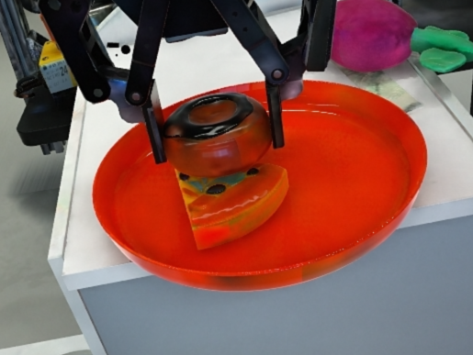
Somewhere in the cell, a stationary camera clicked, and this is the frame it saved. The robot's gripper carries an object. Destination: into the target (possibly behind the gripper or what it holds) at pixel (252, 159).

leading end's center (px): (221, 152)
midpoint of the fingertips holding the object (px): (220, 155)
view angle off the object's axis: 59°
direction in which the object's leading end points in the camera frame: [0.19, 0.79, 0.59]
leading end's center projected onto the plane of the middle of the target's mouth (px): (222, 157)

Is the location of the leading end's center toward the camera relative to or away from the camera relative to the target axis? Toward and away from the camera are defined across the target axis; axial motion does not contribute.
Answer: away

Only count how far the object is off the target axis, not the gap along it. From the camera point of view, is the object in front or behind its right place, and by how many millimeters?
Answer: Behind, 7.6 mm

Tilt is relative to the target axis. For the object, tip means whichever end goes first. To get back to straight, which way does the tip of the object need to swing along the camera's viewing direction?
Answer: Away from the camera
